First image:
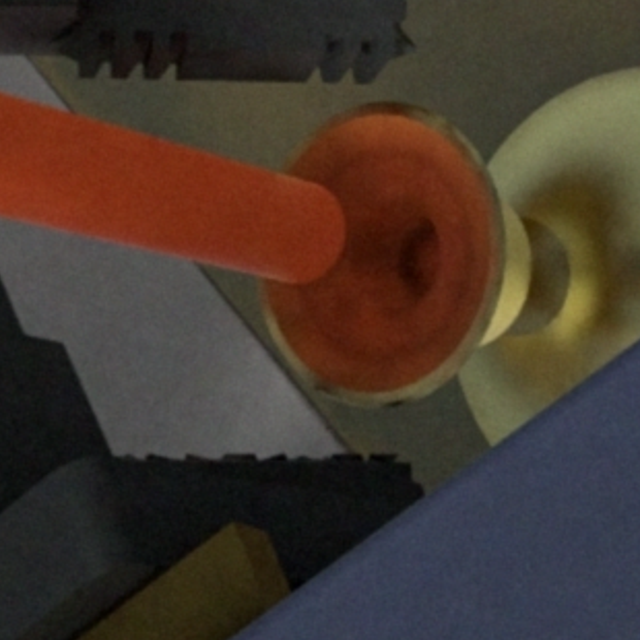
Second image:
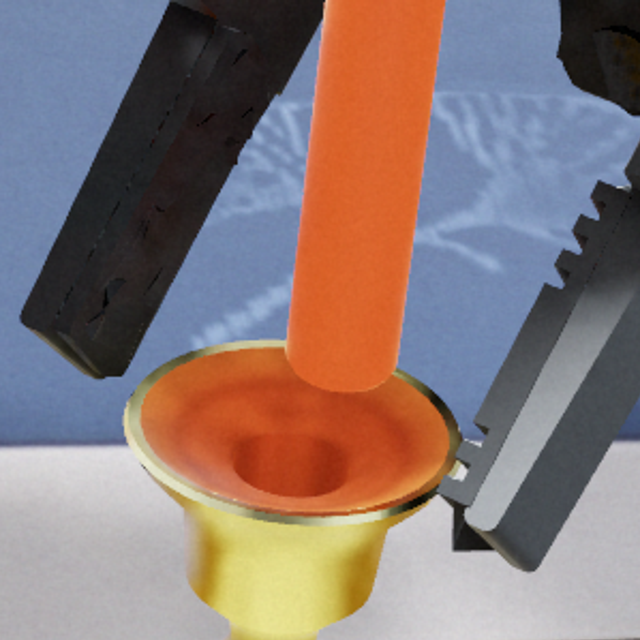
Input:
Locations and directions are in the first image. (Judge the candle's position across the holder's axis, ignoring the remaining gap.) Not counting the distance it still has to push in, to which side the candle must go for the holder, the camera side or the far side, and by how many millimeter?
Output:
To the camera side, 5 mm.
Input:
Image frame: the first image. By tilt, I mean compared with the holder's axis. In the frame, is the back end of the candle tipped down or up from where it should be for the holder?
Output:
up
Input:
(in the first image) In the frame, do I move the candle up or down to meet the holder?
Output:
down
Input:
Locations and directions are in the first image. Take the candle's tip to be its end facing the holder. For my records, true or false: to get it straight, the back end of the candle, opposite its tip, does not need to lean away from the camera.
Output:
False
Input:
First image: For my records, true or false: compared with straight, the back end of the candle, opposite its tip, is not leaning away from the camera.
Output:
True
